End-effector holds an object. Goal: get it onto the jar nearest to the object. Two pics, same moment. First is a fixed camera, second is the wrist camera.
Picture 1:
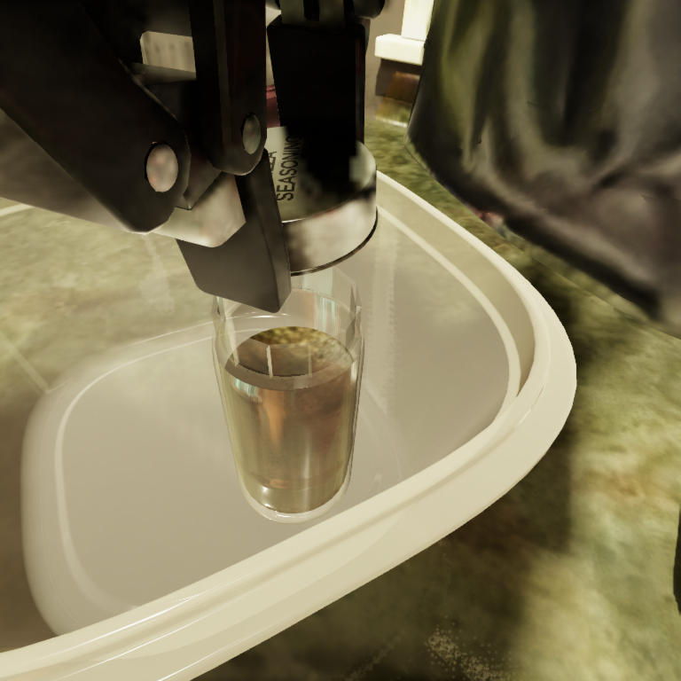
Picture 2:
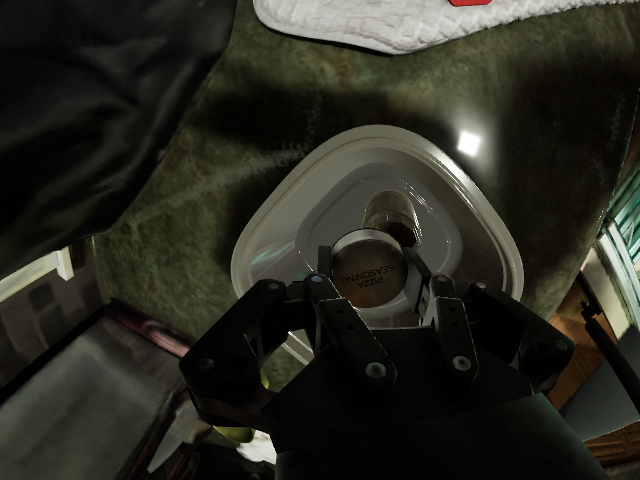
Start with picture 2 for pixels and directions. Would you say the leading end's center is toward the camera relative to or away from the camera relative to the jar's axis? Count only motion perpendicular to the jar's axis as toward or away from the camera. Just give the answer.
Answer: away
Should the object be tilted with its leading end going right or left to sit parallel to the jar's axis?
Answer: right
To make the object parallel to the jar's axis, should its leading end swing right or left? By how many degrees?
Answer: 9° right
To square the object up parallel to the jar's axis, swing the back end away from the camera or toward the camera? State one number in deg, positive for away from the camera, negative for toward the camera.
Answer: -3
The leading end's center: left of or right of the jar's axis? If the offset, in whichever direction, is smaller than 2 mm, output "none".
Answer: left
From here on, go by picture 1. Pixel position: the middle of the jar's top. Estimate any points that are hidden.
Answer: (287, 296)
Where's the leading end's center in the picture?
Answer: (290, 220)
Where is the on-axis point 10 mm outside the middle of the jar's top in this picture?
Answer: (285, 262)
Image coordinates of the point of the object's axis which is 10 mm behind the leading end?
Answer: (284, 184)
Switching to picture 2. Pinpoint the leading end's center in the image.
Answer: (366, 263)
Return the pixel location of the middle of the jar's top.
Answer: (390, 248)
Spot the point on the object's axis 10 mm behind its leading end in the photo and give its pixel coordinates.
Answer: (367, 272)
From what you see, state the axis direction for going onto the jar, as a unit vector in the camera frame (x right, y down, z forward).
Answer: [0.21, -0.36, 0.91]
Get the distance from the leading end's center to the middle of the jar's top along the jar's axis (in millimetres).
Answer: 13.5
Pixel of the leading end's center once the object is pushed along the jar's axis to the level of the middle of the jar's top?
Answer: (367, 253)
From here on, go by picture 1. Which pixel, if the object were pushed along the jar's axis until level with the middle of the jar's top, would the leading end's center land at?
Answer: (291, 265)
